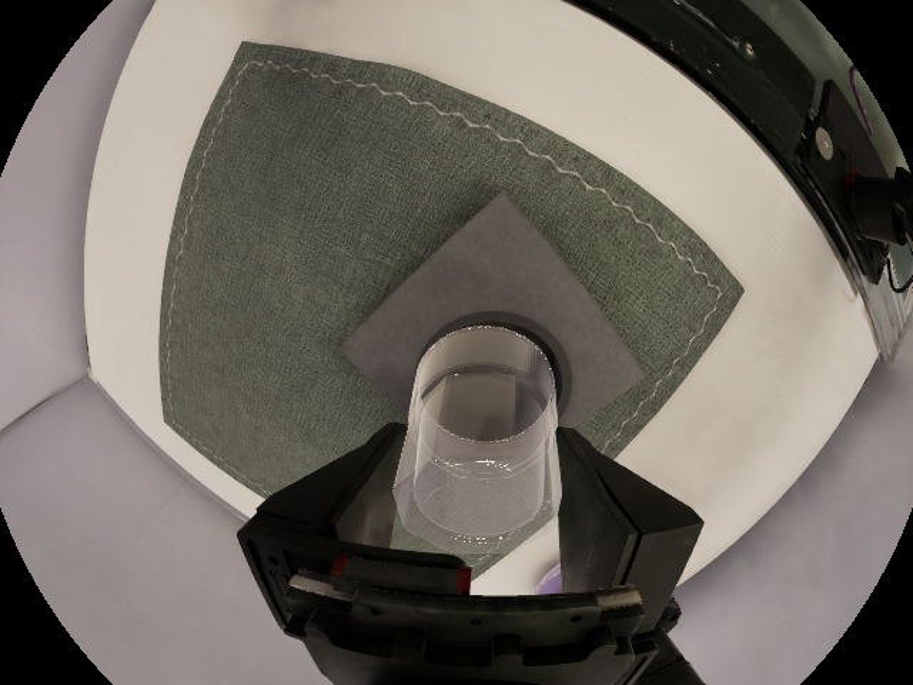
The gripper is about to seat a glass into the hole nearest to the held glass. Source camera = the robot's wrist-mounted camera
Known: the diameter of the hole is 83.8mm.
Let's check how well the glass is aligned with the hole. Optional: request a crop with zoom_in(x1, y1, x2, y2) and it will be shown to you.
zoom_in(330, 300, 620, 590)
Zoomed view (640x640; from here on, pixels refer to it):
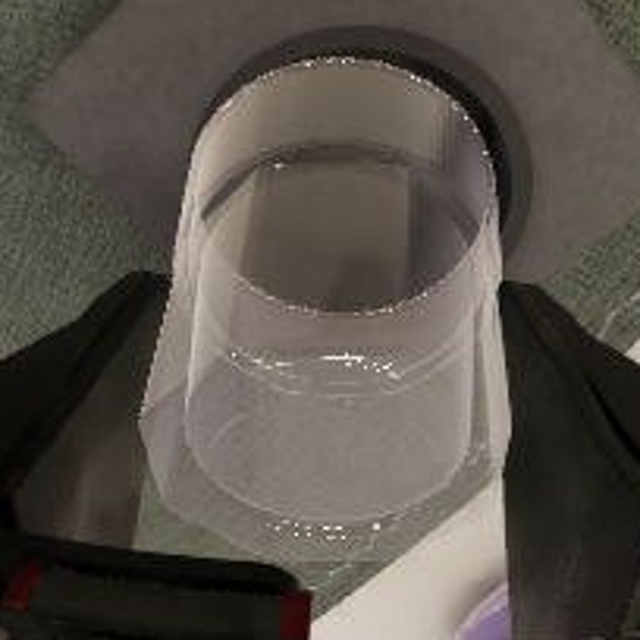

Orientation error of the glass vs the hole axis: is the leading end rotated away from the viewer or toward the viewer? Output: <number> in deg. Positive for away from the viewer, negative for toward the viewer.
-4

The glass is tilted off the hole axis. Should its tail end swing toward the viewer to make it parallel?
Yes

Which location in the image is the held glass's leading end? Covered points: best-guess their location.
(341, 201)

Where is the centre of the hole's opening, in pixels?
(359, 196)

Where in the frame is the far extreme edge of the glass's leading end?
(334, 316)

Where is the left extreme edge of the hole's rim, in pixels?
(208, 187)

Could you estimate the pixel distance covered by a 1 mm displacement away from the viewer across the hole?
3.2

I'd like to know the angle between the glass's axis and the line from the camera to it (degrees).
33°

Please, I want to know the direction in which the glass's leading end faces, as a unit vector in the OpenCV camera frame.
[0.10, -0.41, 0.91]

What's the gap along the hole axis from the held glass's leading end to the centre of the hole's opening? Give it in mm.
3 mm

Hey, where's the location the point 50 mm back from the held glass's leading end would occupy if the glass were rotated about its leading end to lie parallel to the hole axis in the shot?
(331, 315)

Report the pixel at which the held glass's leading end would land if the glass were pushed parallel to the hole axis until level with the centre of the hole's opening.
(341, 195)
